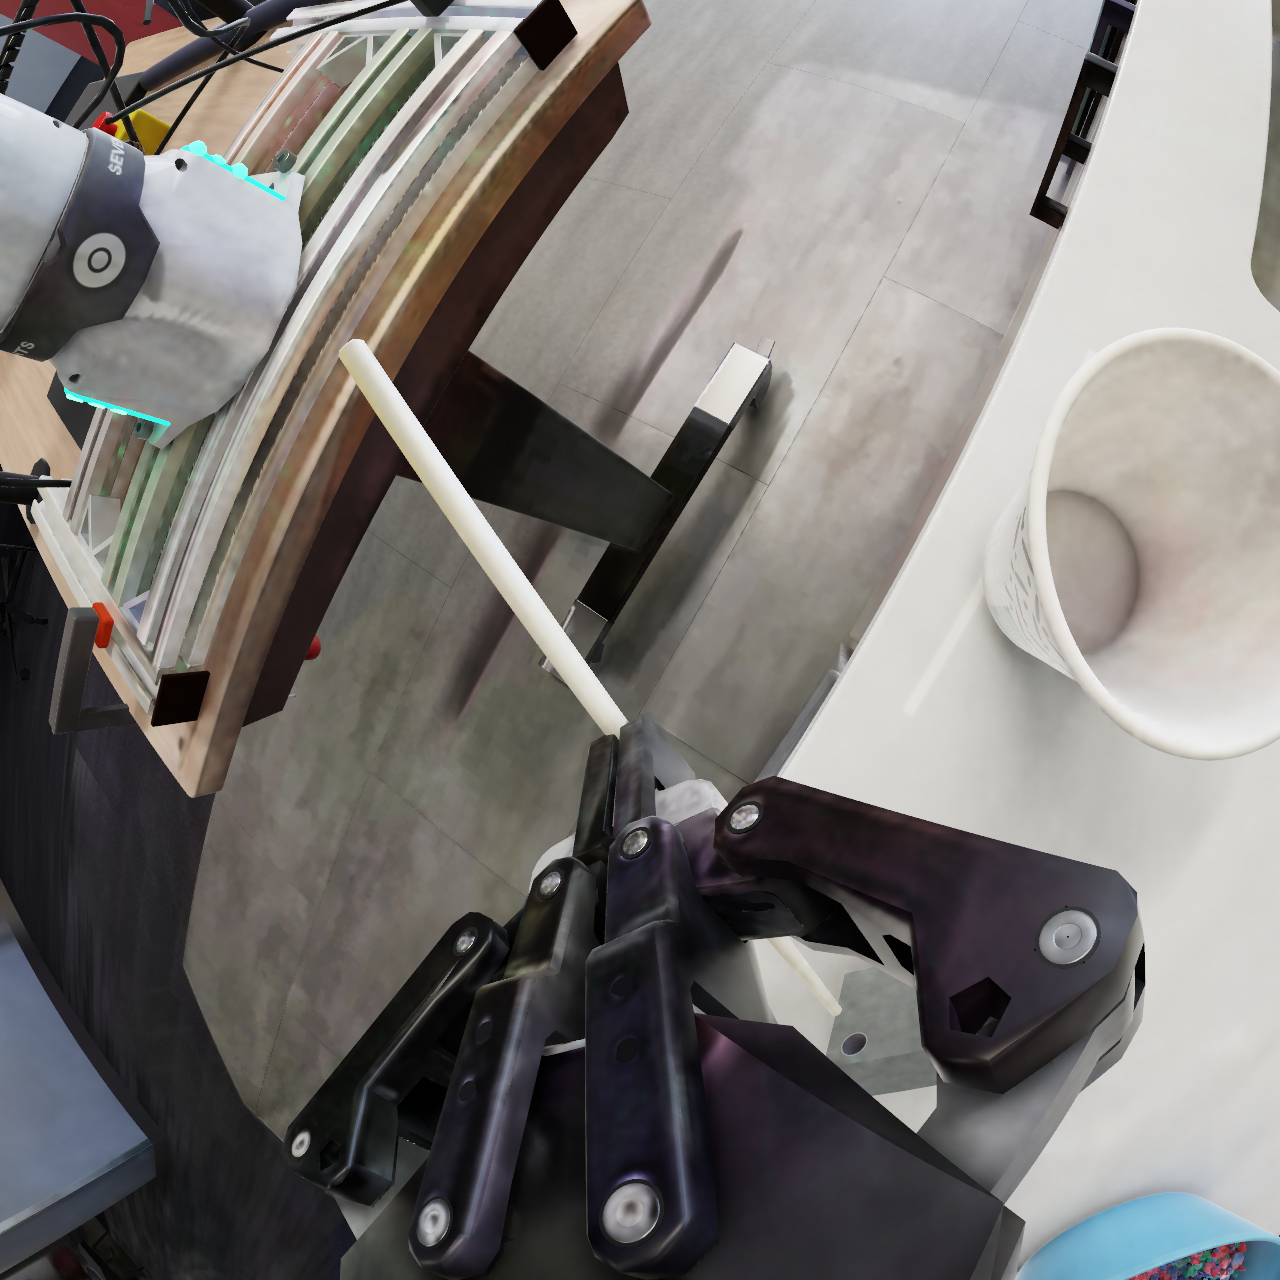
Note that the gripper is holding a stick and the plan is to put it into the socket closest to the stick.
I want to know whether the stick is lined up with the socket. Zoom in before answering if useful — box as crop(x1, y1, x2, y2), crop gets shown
crop(770, 950, 930, 1110)
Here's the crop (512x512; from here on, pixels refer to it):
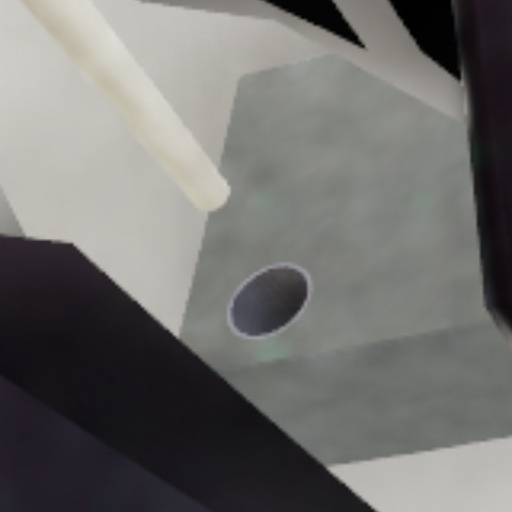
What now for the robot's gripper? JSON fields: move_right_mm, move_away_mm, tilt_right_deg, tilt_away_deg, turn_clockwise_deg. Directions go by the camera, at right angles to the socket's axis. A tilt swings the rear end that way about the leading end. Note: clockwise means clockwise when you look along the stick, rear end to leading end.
{"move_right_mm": -2.3, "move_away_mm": 7.2, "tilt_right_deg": 0, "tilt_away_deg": 8, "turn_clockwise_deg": 0}
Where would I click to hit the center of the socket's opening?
(269, 301)
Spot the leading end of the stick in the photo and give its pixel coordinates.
(214, 198)
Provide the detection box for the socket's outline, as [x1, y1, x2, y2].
[231, 266, 307, 335]
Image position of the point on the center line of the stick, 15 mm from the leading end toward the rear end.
(150, 119)
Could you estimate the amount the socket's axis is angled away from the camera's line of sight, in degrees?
44
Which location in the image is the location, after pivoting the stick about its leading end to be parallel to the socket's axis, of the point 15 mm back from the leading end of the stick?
(140, 108)
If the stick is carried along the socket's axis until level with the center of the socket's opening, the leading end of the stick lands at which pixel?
(318, 322)
